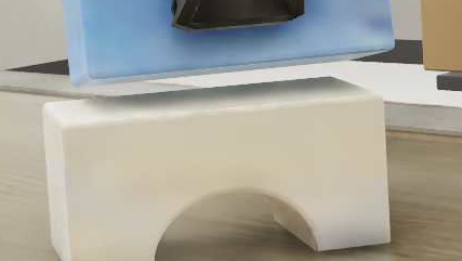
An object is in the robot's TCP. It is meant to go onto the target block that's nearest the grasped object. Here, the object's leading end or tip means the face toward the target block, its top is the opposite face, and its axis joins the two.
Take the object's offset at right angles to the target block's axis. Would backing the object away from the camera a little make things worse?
Yes

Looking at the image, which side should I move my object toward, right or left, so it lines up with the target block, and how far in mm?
Left, 4.5 mm

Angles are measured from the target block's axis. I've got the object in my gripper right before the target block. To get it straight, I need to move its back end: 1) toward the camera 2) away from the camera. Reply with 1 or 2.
1

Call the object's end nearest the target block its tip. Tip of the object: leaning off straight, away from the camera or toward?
Toward

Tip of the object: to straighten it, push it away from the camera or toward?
Away

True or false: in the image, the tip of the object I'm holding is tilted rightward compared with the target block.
True
